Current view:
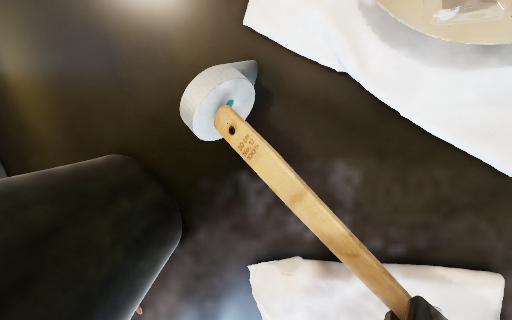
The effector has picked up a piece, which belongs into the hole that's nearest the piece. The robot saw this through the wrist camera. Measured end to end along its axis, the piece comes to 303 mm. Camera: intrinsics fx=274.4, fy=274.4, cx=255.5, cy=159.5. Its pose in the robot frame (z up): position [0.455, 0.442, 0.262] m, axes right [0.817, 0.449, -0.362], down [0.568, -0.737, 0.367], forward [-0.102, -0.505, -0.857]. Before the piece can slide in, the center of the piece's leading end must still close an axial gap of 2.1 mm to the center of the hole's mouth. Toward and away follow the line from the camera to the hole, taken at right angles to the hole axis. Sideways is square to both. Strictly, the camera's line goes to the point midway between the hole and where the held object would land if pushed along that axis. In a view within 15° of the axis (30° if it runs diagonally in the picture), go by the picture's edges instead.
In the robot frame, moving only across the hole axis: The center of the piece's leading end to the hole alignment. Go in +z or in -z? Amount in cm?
0.89 cm -z

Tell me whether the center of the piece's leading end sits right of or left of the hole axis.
Left

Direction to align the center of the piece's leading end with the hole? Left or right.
Right

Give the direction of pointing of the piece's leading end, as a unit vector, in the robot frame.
[-0.94, 0.02, -0.34]

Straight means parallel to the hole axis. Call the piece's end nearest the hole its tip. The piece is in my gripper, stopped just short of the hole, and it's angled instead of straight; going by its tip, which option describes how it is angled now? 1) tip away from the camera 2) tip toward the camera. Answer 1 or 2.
2

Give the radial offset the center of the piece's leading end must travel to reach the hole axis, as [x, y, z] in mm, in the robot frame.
[3.4, 0.0, -8.9]

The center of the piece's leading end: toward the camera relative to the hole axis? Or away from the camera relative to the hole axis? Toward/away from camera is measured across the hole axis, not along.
Toward

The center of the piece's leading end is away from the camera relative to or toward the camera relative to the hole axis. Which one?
Toward

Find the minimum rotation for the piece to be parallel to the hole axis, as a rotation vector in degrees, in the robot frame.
[0, -1, 1]
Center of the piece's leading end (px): (219, 113)
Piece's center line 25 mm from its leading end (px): (238, 134)
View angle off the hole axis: 55°
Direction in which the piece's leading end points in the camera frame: [-0.64, -0.67, 0.37]
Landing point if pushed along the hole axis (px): (217, 111)
